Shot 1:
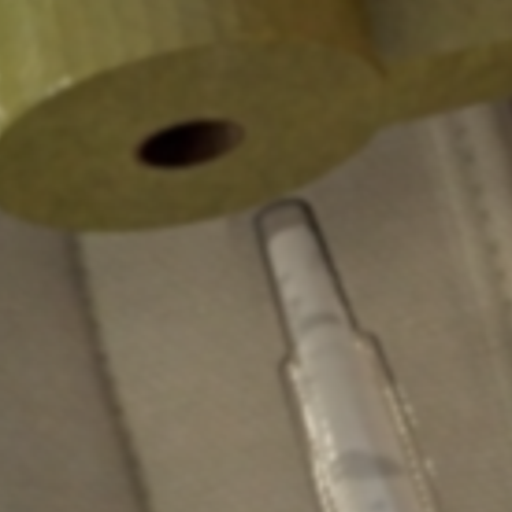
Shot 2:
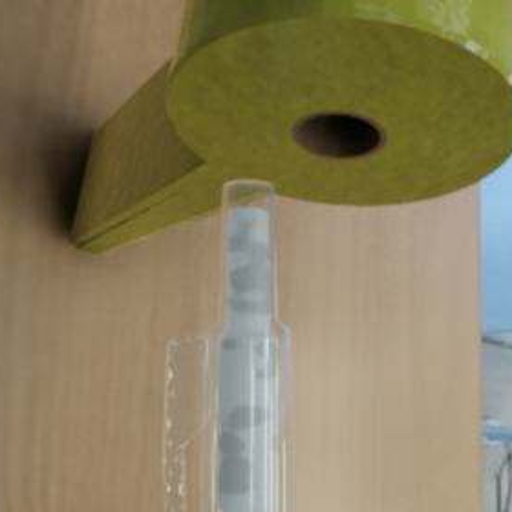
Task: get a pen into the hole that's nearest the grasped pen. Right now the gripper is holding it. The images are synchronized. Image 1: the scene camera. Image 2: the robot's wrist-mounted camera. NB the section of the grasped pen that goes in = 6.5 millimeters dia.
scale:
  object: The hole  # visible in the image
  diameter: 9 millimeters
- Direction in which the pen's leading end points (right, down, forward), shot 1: [-0.27, -0.83, 0.49]
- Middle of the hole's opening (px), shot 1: [188, 144]
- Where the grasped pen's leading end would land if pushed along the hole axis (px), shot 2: [255, 134]
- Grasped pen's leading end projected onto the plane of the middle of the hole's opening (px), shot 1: [266, 155]
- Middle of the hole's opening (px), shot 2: [338, 136]
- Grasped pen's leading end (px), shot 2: [248, 183]
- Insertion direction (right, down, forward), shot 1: [-0.24, -0.92, 0.30]
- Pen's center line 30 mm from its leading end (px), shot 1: [373, 495]
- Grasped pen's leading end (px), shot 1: [281, 214]
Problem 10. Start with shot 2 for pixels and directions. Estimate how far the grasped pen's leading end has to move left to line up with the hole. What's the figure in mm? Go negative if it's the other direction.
-9.1
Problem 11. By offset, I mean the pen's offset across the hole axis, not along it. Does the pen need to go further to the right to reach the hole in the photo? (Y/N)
Y
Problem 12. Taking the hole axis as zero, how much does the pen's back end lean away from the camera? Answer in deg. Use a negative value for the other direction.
9
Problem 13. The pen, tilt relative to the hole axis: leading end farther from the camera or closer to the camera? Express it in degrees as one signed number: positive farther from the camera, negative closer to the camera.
-9
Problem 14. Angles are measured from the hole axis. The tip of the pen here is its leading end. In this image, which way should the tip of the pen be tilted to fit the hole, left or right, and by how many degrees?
Right, 8 degrees
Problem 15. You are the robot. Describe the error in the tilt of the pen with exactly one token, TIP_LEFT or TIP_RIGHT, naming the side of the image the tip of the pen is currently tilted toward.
TIP_LEFT
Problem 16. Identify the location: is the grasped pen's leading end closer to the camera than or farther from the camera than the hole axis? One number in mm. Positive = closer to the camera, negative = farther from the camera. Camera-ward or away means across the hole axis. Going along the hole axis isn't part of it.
-1.8
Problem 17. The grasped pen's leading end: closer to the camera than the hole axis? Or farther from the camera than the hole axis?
Farther
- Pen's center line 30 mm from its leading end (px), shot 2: [248, 462]
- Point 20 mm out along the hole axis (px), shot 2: [318, 314]
